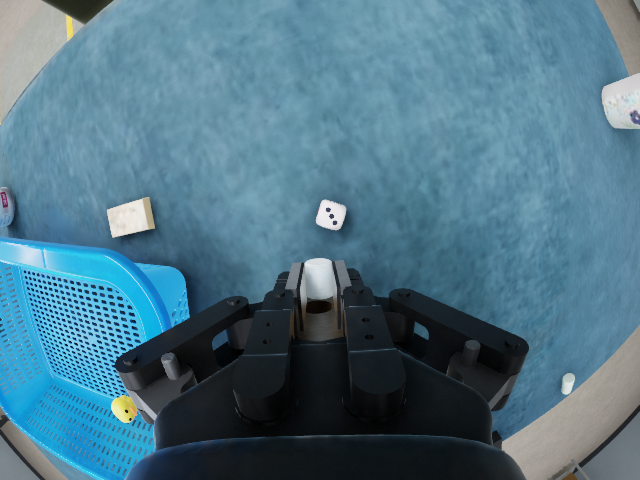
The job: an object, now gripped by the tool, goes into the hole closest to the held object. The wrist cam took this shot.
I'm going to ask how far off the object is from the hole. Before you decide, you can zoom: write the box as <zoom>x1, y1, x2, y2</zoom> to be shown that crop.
<zoom>270, 230, 370, 330</zoom>
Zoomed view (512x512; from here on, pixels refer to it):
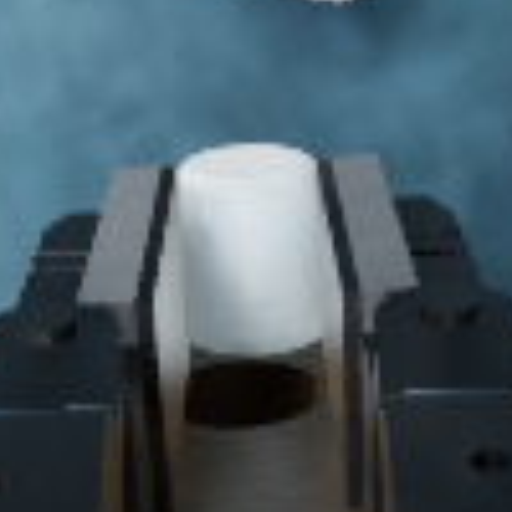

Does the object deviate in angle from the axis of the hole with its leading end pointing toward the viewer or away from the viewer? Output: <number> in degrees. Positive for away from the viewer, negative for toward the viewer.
1
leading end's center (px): (255, 325)
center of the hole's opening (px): (241, 393)
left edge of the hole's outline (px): (160, 396)
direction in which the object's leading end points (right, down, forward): [0.04, 0.98, 0.21]
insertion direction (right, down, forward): [0.05, 0.98, 0.20]
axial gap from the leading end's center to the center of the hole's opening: 9.0 mm
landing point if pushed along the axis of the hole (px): (259, 400)
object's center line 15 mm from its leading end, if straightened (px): (248, 195)
